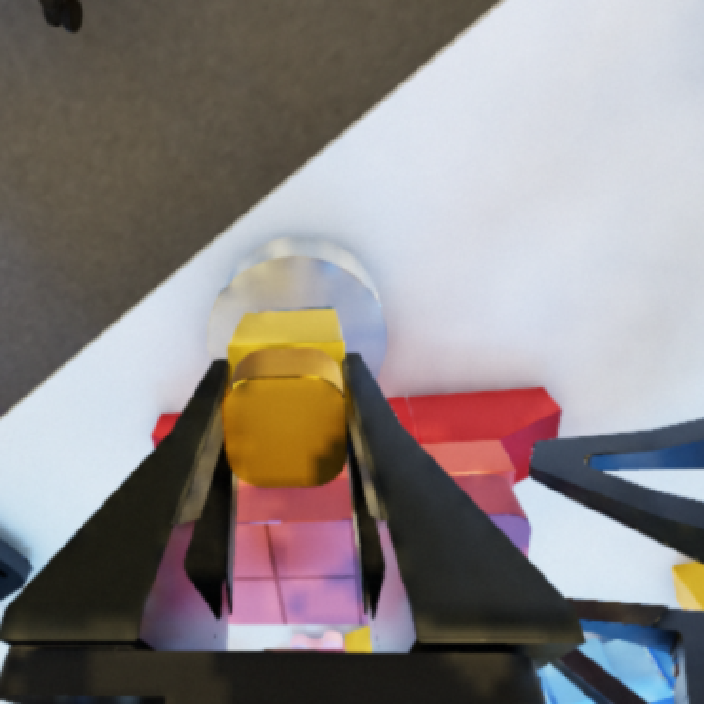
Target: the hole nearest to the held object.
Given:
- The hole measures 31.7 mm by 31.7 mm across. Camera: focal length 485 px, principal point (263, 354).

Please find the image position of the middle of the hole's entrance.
(295, 345)
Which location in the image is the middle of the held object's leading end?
(291, 355)
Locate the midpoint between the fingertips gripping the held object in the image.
(287, 370)
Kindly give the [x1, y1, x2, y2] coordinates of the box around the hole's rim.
[252, 305, 337, 381]
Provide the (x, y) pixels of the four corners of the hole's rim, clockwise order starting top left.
(252, 311), (333, 305), (337, 377), (261, 381)
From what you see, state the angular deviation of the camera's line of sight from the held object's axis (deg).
18.2°
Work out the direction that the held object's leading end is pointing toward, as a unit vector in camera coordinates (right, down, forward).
[0.08, -0.31, 0.95]
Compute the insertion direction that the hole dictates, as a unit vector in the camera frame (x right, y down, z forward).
[0.09, -0.46, 0.88]
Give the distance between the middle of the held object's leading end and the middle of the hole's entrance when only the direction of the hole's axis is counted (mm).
29.5 mm
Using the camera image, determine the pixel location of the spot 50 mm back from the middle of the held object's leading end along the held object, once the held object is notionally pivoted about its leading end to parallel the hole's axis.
(282, 446)
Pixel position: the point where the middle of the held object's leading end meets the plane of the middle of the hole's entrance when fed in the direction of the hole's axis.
(294, 320)
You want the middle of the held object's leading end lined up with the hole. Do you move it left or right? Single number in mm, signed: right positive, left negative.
1.4
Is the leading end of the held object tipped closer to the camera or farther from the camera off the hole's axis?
farther
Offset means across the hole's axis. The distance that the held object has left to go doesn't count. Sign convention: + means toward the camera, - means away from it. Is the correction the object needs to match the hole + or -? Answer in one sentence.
The correction is -.
